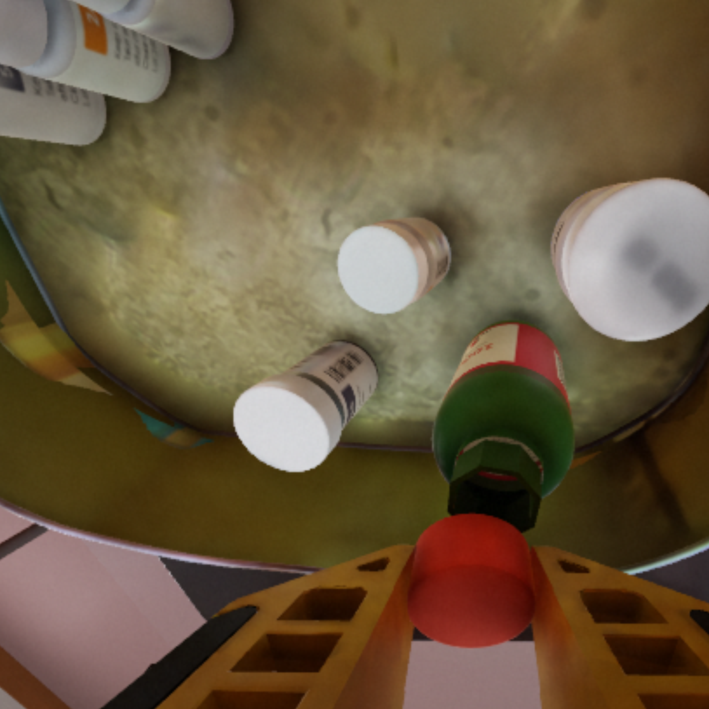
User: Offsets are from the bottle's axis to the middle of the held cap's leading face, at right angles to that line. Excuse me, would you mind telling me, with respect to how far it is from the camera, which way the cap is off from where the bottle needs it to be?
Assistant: Too far from the camera
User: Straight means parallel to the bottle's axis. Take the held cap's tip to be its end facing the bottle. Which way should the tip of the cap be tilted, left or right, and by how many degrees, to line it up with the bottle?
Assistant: Right, 7 degrees
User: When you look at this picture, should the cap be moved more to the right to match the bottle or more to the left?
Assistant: right
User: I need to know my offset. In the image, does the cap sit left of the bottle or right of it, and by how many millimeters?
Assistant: Left of it, 2.9 mm
